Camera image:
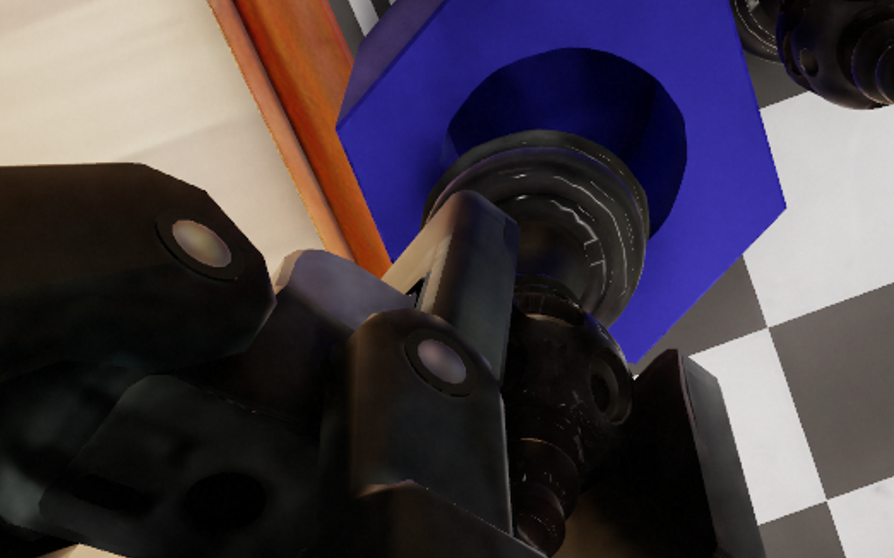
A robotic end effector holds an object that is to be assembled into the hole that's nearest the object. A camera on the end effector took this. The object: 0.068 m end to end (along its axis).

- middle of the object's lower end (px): (538, 237)
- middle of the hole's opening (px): (568, 170)
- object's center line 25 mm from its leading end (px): (534, 319)
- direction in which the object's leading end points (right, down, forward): [-0.03, -0.41, 0.91]
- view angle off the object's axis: 22°
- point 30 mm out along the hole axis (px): (587, 255)
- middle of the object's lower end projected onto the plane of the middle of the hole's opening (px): (536, 225)
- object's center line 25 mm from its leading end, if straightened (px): (549, 316)
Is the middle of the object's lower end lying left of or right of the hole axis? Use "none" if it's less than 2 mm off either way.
left
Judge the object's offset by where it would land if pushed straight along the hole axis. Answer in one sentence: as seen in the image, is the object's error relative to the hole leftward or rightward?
Its error is leftward.
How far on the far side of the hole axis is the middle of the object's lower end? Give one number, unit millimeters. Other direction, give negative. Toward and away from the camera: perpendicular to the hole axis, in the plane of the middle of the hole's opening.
6.6
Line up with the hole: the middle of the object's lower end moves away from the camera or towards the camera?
towards
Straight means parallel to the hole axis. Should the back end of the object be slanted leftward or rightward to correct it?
It should be slanted rightward.
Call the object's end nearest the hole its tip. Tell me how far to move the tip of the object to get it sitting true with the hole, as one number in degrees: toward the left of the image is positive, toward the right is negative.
4°
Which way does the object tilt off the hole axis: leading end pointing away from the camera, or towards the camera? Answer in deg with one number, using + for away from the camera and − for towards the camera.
0
